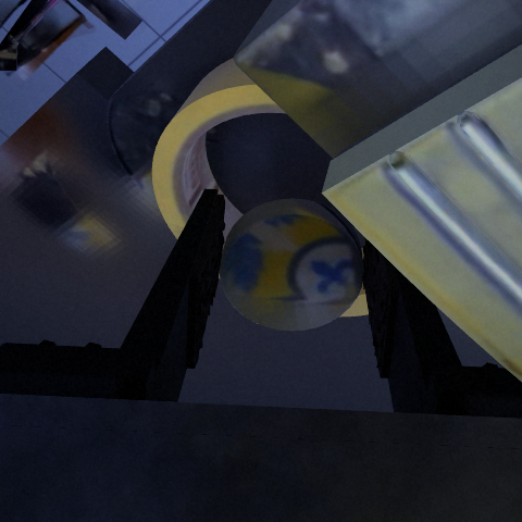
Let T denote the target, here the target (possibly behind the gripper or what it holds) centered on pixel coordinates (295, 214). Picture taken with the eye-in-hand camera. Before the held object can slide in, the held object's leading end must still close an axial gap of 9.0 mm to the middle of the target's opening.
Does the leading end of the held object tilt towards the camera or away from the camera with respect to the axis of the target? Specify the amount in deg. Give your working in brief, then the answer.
If it were straight, the held object would be seen about 52° from end-on
It's seen about 39° from end-on
Its tail end leans 52 - 39 = 13° towards the camera, so its leading end points away from the camera
So: 13 degrees away

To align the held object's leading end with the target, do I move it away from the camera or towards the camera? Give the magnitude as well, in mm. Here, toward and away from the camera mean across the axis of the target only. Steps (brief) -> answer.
Leading end at (292, 253), target at (295, 214)
Gap along the axis ≈ 9.0 mm
Pushed straight in, it lands at (300, 232)
Its miss has a component of 15.2 px away from the camera
Scale that way ≈ 2.07 px/mm
Offset = 15.2 / 2.07 = 7.3 mm
So: 7.3 mm towards

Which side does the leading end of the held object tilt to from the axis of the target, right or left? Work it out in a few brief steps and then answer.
Leading end at (292, 253)
10 mm back along its center line: (292, 275)
If it were straight, that would be at (284, 278)
The difference has a component of 6.1 px right
At about 3.29 px/mm, that's 6.1 / 3.29 = 1.9 mm
Its tail end leans asin(1.9 / 10) = 11° that way, so its leading end points left
So: left
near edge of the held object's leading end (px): (309, 197)
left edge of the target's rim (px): (180, 172)
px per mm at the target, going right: 3.1
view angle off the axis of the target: 48 degrees
